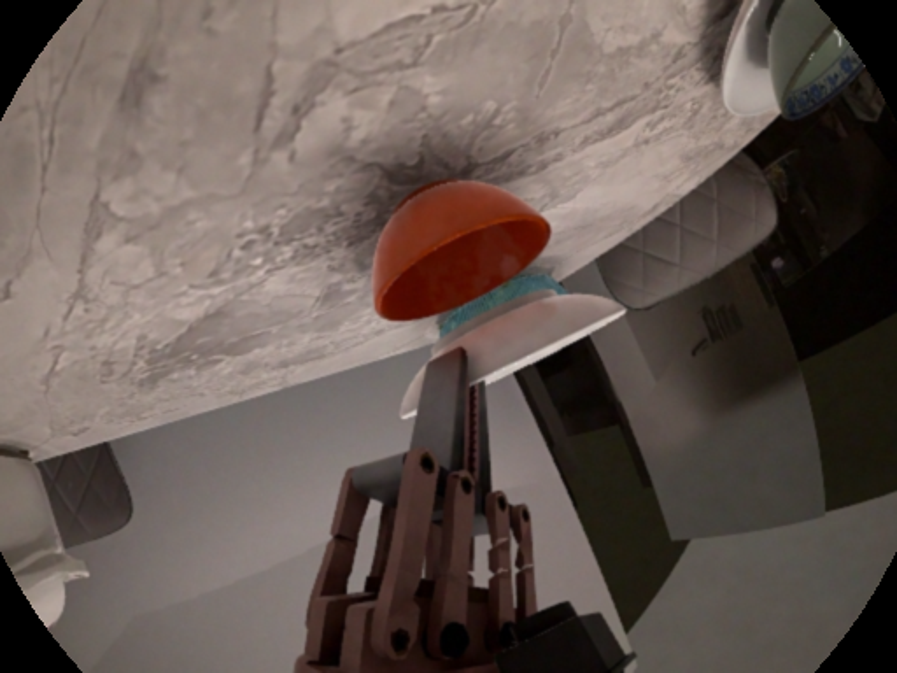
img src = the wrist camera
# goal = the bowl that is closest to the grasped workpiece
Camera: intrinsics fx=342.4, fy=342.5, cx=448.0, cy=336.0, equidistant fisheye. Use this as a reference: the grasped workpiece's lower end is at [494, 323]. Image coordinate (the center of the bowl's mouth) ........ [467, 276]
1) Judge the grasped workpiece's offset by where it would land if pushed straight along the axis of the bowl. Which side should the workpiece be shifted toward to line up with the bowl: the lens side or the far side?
the lens side
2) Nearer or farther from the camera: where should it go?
nearer
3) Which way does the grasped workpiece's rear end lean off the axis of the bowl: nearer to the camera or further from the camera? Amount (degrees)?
0°
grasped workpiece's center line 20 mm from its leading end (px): [507, 351]
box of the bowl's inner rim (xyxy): [380, 220, 547, 320]
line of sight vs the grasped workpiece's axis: 80°
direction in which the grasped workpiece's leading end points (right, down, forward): [-0.41, -0.89, 0.19]
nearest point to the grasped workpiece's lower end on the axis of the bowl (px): [488, 318]
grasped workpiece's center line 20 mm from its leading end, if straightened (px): [508, 351]
